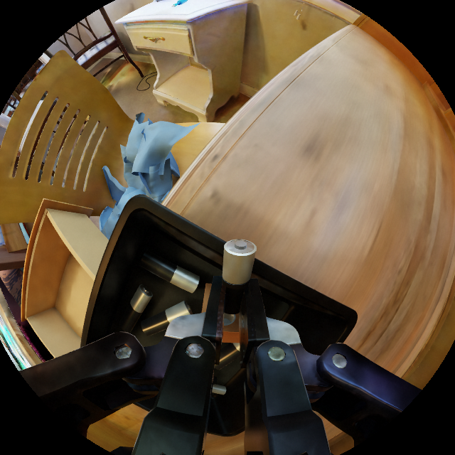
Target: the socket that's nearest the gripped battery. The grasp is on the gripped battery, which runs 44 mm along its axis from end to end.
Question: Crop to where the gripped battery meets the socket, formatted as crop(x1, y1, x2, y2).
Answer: crop(170, 260, 290, 380)
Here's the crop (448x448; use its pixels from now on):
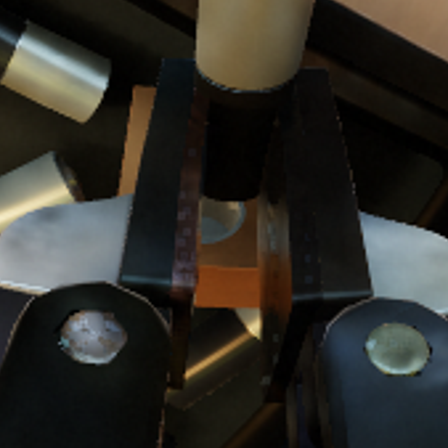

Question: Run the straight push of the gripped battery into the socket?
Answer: Not yet. Move the gripped battery 4 mm left and 2 mm to the far side. Then slide it straight in.
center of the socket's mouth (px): [196, 210]
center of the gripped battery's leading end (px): [230, 177]
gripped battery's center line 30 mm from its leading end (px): [251, 37]
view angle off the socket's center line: 28.1 deg
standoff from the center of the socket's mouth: 15 mm
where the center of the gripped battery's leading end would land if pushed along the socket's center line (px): [221, 224]
